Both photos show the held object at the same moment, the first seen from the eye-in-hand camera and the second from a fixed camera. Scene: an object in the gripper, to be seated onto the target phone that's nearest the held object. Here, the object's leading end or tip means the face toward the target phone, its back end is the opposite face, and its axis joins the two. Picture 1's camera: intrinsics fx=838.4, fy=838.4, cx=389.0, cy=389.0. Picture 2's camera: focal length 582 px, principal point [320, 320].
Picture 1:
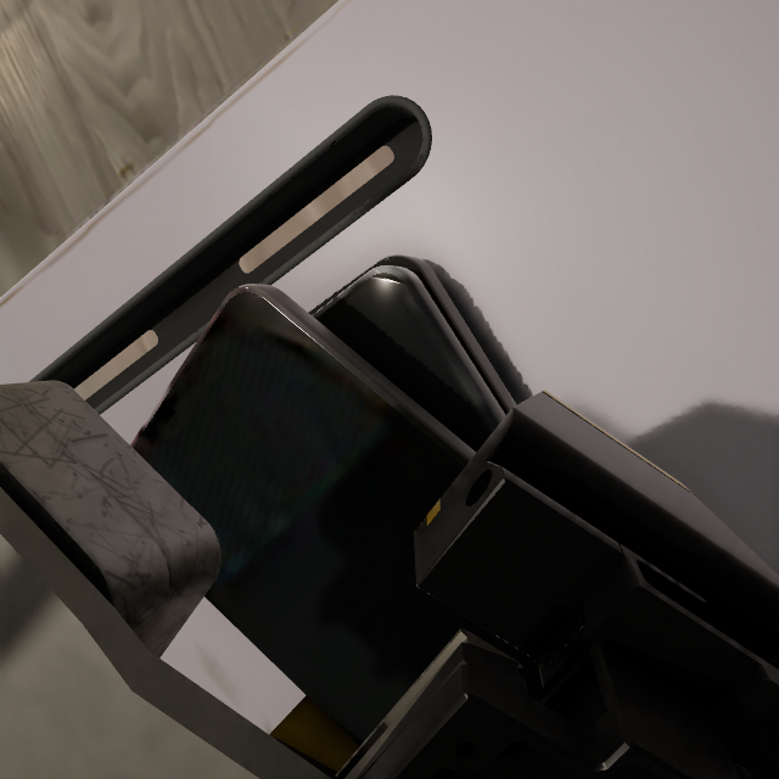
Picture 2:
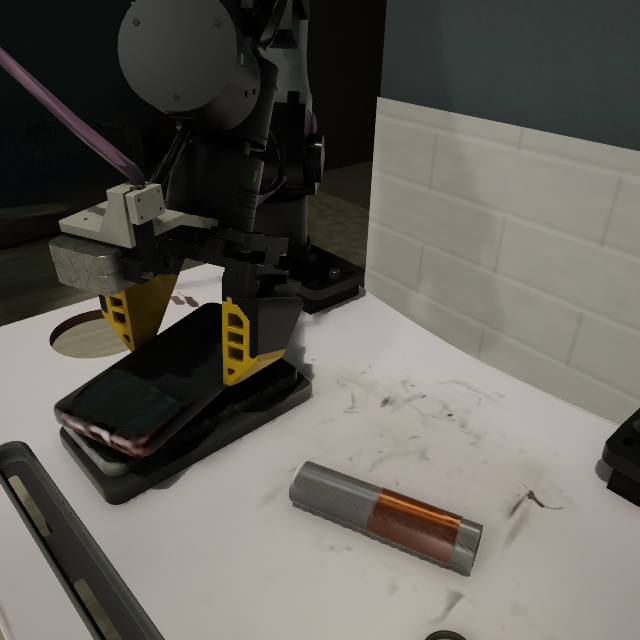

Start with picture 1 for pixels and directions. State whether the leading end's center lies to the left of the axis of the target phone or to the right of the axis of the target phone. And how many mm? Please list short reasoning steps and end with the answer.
Leading end at [417, 590], target phone at [438, 574]
Gap along the axis ≈ 15.4 mm
Pushed straight on, it lands at [437, 571]
Its miss has a component of 1.5 px left
Scale that way ≈ 3.75 px/mm
Offset = 1.5 / 3.75 = 0.4 mm
Answer: 0.4 mm left
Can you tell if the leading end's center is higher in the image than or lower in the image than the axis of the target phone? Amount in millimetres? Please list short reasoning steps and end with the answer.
Leading end at [417, 590], target phone at [438, 574]
Gap along the axis ≈ 15.4 mm
Pushed straight on, it lands at [437, 571]
Its miss has a component of 2.4 px toward the top of the picture
Scale that way ≈ 3.8 px/mm
Offset = 2.4 / 3.8 = 0.6 mm
Answer: 0.6 mm higher
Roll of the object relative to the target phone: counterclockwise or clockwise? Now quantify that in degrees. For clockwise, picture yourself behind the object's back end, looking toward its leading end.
19° counterclockwise
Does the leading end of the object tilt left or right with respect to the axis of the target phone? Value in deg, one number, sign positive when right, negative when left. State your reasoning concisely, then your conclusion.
Leading end at [417, 590]
10 mm back along its center line: [403, 604]
If it were straight, that would be at [402, 604]
The difference has a component of 0.7 px right
At about 4.16 px/mm, that's 0.7 / 4.16 = 0.2 mm
Its back end leans asin(0.2 / 10) = 1° that way, so its leading end points left
Answer: -1
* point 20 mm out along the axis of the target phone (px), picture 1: [412, 599]
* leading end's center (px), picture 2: [183, 372]
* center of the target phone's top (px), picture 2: [186, 389]
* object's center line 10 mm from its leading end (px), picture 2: [181, 359]
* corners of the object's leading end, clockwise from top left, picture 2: [48, 421], [209, 310], [288, 333], [143, 462]
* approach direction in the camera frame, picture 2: [-0.02, 0.86, 0.50]
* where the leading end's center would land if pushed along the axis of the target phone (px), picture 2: [185, 390]
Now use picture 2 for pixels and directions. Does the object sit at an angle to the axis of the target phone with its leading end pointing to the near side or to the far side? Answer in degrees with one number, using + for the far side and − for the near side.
-1
